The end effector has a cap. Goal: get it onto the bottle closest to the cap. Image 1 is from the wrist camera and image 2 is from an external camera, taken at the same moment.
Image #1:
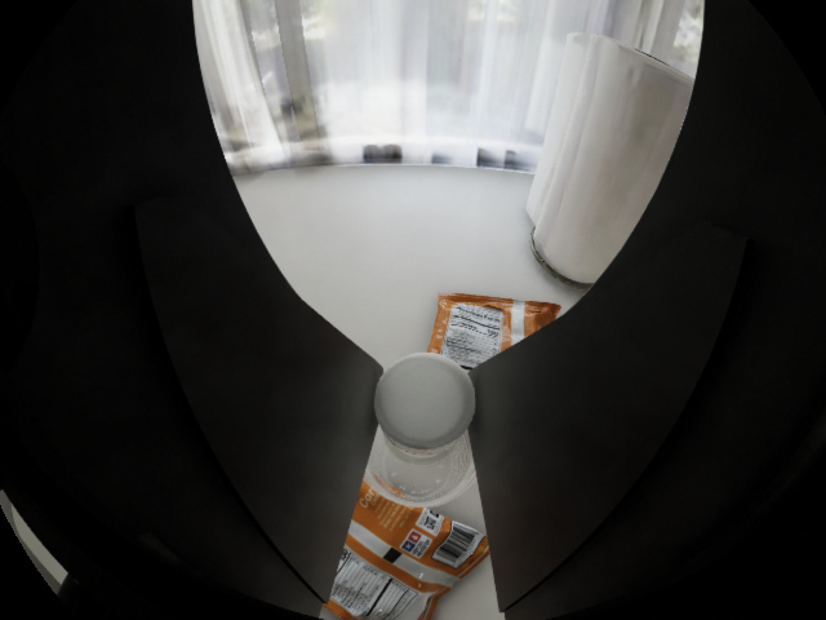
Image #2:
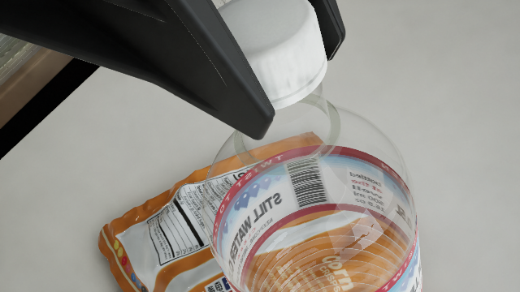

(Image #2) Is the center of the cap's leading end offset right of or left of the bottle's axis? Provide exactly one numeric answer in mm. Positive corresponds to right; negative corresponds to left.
0.3
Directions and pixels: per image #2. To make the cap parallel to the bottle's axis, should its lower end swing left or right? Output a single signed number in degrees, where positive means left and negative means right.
1
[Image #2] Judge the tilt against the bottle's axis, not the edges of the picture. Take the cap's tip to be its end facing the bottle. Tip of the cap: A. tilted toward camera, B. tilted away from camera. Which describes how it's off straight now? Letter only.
A
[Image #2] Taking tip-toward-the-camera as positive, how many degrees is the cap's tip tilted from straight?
2 degrees
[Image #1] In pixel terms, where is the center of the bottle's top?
(421, 426)
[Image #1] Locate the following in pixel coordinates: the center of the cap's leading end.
(424, 410)
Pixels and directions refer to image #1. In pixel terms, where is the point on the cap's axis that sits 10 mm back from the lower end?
(424, 402)
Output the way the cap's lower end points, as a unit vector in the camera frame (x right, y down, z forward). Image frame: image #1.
[0.01, 0.52, 0.85]
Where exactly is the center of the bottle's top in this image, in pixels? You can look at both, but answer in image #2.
(285, 129)
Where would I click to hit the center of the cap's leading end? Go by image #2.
(269, 71)
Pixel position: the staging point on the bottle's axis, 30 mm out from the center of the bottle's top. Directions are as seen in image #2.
(259, 41)
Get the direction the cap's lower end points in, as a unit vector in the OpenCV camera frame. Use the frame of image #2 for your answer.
[0.25, 0.68, 0.69]
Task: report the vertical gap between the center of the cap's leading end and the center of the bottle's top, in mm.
20.9
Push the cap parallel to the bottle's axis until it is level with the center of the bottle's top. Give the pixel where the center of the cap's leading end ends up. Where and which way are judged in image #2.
(287, 129)
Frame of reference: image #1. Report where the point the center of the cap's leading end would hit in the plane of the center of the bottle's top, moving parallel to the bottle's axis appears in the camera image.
(422, 424)
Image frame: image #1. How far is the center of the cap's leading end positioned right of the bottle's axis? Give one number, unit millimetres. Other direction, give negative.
0.1
